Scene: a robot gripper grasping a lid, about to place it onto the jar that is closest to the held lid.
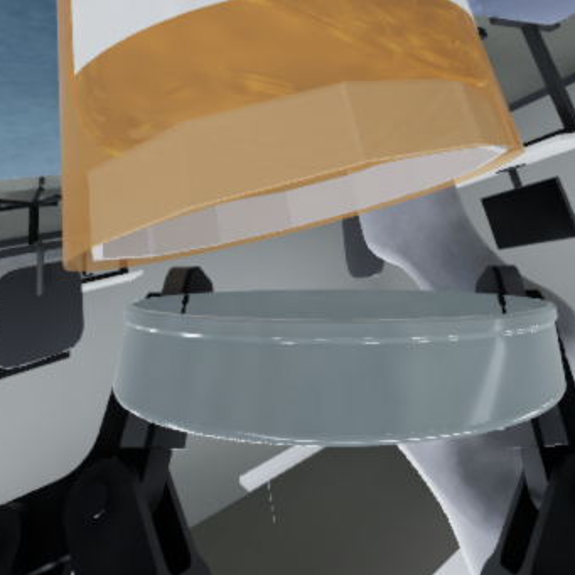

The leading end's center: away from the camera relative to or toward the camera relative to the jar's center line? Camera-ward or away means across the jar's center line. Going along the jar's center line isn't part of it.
Away
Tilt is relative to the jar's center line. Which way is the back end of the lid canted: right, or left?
It's canted left.
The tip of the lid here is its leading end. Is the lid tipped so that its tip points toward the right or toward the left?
Its tip points toward the right.
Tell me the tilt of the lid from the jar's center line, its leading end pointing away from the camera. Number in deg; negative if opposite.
2
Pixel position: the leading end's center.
(342, 298)
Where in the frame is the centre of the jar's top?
(314, 208)
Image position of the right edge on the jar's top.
(491, 163)
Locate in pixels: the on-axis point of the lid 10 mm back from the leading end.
(342, 351)
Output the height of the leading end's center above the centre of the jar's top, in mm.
18.7 mm
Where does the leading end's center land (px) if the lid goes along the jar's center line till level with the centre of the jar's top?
(323, 212)
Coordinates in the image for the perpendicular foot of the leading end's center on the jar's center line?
(336, 309)
